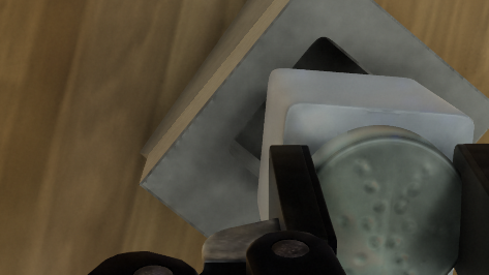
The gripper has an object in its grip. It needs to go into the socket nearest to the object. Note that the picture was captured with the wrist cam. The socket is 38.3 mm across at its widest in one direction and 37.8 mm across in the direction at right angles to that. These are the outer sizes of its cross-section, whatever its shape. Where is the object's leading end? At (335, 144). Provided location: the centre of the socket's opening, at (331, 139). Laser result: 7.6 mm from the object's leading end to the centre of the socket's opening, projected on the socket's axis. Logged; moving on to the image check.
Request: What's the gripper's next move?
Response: Roll the object 35 degrees clockwise, as seen from its back end. Then slide it straight in.

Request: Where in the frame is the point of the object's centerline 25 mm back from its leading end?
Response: (351, 168)

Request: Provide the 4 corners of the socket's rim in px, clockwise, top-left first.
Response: (322, 31), (438, 129), (339, 242), (223, 150)

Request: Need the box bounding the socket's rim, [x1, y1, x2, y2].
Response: [223, 31, 438, 242]

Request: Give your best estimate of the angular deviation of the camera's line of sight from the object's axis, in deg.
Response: 14

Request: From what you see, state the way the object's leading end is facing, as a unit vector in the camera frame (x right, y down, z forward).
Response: [0.00, -0.24, 0.97]

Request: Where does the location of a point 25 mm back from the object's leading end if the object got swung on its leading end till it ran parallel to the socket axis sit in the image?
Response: (350, 165)

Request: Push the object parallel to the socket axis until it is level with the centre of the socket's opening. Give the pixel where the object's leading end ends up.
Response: (331, 138)
